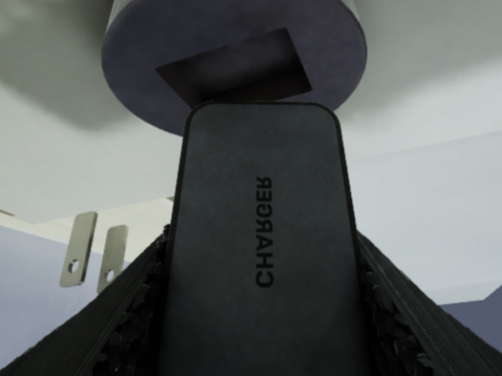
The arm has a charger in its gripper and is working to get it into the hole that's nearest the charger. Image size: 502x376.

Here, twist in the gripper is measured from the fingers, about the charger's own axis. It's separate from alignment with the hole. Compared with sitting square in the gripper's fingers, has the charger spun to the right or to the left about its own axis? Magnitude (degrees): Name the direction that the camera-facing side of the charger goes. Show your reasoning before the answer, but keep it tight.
Across its leading end, its midline runs from (204, 127) to (317, 129)
Square in the fingers, that would run from (205, 128) to (317, 128)
So it's rolled about 2° to the right
Answer: right, 2°

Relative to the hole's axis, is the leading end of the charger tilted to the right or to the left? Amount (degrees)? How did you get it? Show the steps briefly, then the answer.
Leading end at (261, 128)
50 mm back along its center line: (261, 327)
If it were straight, that would be at (277, 326)
The difference has a component of 15.9 px to the left
At about 4.64 px/mm, that's 15.9 / 4.64 = 3.4 mm
Its tail end leans asin(3.4 / 50) = 4° that way, so its leading end points to the right
Answer: right, 4°

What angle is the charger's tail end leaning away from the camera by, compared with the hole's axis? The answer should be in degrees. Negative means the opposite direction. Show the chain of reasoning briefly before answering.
If it were straight, the charger would be seen about 58° from end-on
It's seen about 59° from end-on
Its tail end leans 59 - 58 = 1° further from the camera, so its leading end points nearer to the camera
Answer: 1

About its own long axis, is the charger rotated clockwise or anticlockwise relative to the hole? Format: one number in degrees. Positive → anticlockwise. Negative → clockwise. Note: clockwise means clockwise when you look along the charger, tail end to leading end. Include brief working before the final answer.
Across its leading end, its midline runs from (204, 127) to (317, 129)
Matched to the hole, that would run from (210, 138) to (316, 117)
So it's rolled about 22° clockwise
Answer: -22

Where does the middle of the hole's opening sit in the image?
(238, 80)

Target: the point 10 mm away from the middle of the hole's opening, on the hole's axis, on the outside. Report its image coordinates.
(239, 104)

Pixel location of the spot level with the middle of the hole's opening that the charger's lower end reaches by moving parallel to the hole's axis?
(257, 79)

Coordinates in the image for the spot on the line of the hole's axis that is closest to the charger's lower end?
(240, 129)
